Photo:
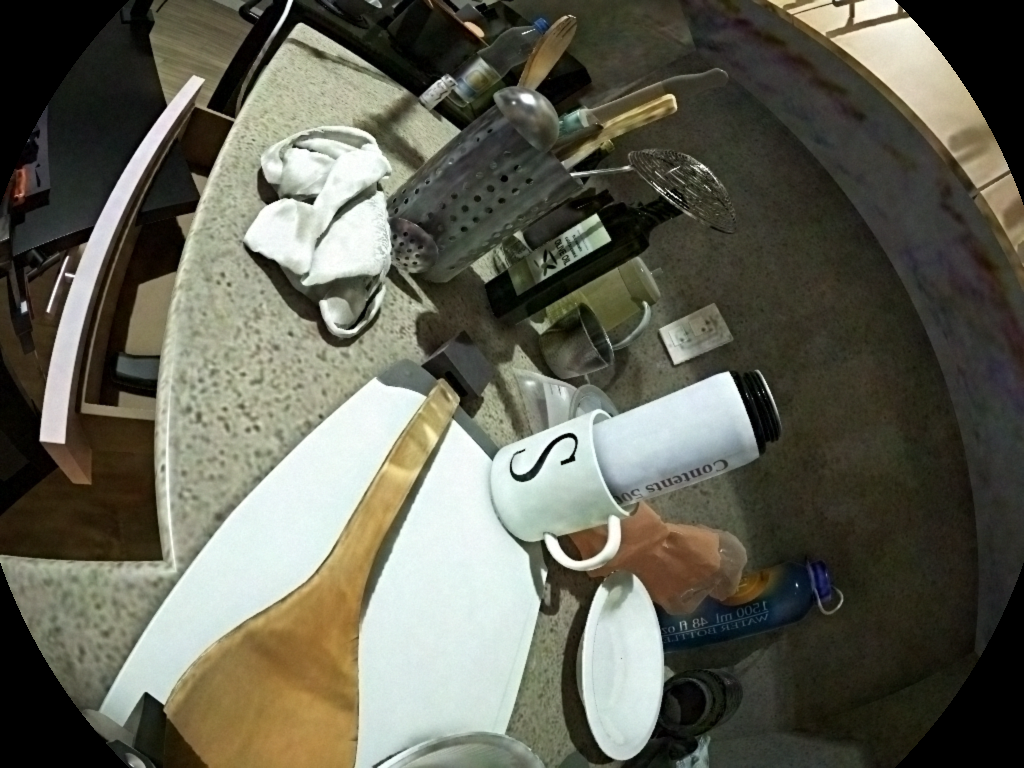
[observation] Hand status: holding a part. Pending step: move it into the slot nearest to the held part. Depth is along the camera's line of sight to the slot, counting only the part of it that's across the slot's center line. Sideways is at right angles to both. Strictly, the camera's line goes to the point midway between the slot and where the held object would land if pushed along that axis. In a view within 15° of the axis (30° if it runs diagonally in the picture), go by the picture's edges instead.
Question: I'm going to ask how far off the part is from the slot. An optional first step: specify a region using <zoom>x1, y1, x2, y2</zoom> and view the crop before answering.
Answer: <zoom>380, 330, 500, 450</zoom>
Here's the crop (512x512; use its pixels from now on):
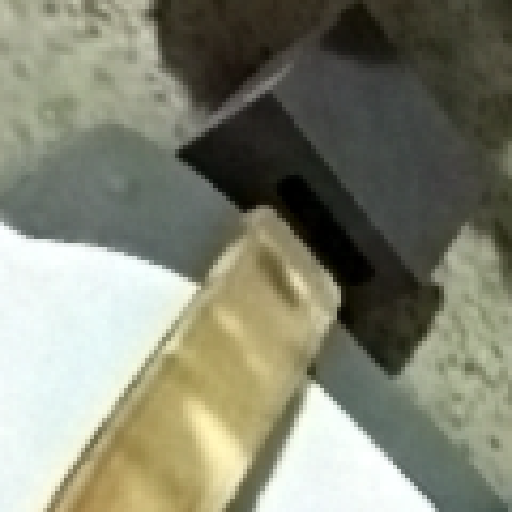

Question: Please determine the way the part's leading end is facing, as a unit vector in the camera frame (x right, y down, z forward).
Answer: [0.07, -0.36, 0.93]

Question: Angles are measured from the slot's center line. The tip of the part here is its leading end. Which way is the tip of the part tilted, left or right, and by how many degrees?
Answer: Left, 3 degrees

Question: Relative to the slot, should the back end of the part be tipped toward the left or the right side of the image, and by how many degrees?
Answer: Toward the left side, 3 degrees

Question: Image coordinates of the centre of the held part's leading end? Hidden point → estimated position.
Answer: (296, 253)

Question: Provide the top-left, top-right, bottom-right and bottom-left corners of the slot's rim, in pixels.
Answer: (271, 186), (297, 170), (378, 274), (352, 288)

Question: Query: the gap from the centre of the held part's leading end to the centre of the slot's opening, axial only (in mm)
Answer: 12.8 mm

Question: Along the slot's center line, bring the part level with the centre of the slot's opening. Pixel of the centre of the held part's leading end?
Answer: (321, 221)

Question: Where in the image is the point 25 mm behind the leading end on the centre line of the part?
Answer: (264, 306)

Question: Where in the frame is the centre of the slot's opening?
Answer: (325, 230)

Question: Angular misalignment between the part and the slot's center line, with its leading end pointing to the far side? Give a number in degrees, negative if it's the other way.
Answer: 15

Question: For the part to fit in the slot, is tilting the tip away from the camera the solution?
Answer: No

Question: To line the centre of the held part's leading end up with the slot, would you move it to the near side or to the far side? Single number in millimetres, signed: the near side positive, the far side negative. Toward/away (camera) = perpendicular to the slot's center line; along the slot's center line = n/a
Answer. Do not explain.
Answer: -1.4

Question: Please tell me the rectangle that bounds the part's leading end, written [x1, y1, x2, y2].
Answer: [252, 204, 339, 301]
